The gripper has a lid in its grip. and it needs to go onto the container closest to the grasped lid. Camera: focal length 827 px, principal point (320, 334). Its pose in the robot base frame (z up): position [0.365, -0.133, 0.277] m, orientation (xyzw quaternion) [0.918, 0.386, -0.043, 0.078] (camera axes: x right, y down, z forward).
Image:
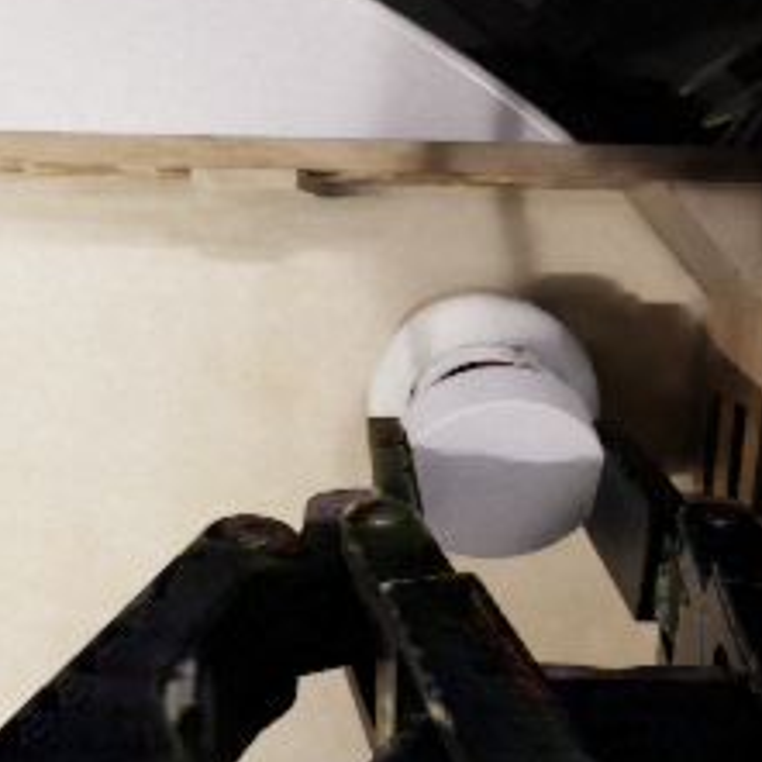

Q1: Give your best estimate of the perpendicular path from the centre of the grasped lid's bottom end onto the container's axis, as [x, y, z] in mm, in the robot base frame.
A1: [-0.2, 0.2, 0.0]
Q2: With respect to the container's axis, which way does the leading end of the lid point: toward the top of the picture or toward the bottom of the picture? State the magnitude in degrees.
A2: Up, 25.4°
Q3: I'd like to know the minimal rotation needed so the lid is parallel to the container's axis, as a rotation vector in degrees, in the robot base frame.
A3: [-13, -23, 0]
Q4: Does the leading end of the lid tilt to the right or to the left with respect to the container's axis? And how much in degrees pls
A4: Left, 6.5°
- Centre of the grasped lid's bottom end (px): (491, 447)
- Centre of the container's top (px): (487, 432)
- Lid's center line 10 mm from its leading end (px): (500, 481)
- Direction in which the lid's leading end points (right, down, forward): [0.01, -0.53, 0.85]
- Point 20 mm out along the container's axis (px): (494, 455)
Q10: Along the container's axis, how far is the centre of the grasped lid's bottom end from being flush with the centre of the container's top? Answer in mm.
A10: Can't tell exactly from nearly end-on: about 3 to 22 mm. A look from the side would settle it.
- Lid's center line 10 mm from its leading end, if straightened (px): (495, 460)
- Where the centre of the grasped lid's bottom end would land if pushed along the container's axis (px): (487, 433)
